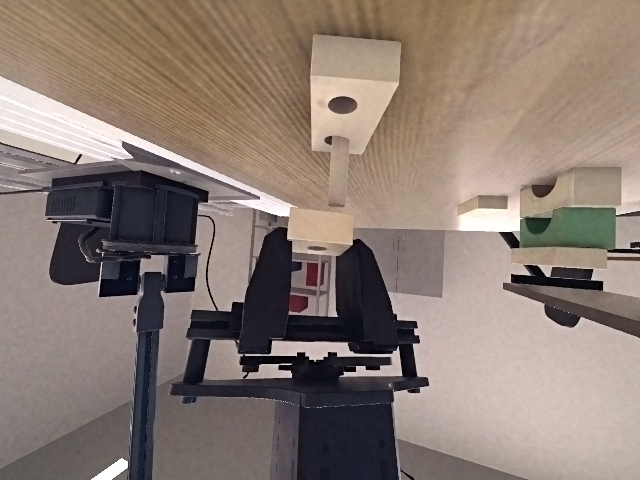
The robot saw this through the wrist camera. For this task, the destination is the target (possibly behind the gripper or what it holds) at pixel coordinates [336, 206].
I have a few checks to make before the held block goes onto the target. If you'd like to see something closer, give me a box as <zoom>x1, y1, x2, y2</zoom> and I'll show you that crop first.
<zoom>260, 180, 360, 280</zoom>
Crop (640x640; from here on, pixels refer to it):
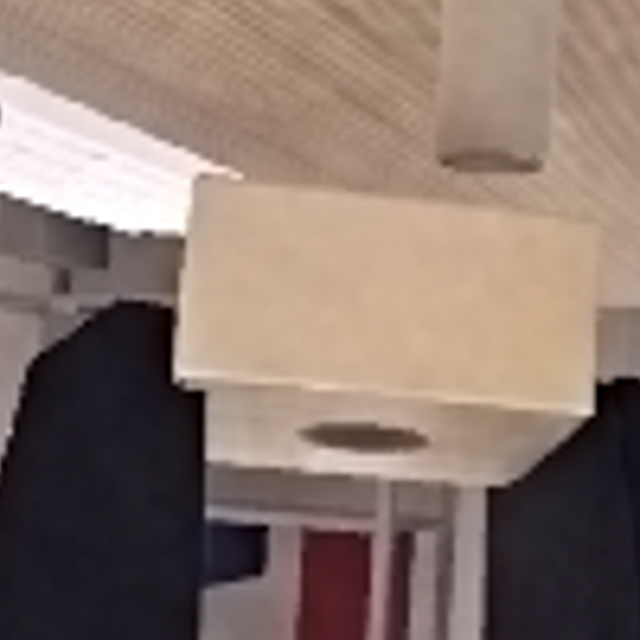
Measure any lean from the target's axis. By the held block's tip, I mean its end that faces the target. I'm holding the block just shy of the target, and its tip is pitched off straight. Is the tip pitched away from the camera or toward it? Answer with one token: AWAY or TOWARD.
AWAY
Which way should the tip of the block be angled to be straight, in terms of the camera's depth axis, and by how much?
Toward the camera, 12°
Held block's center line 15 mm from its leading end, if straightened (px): [362, 443]
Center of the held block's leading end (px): [374, 257]
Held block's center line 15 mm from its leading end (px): [361, 438]
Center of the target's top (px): [491, 166]
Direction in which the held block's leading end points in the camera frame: [0.06, -0.97, 0.25]
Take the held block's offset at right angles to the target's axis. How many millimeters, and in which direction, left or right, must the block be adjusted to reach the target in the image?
8.9 mm, right
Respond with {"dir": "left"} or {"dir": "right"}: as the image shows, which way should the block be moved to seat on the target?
{"dir": "right"}
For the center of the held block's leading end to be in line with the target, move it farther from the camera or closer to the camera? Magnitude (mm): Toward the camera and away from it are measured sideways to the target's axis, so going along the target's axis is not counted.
Hard to tell from this view: somewhere between 11.0 mm closer and 0.0 mm. I'd look again from closer, or from another side.
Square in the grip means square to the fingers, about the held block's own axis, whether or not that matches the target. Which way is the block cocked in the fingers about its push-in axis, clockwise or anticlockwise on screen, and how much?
anticlockwise, 10°
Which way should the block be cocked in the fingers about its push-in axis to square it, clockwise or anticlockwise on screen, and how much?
clockwise, 10°
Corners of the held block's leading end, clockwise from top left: [188, 167], [606, 214], [518, 326], [184, 292]
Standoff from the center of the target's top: 7.6 mm
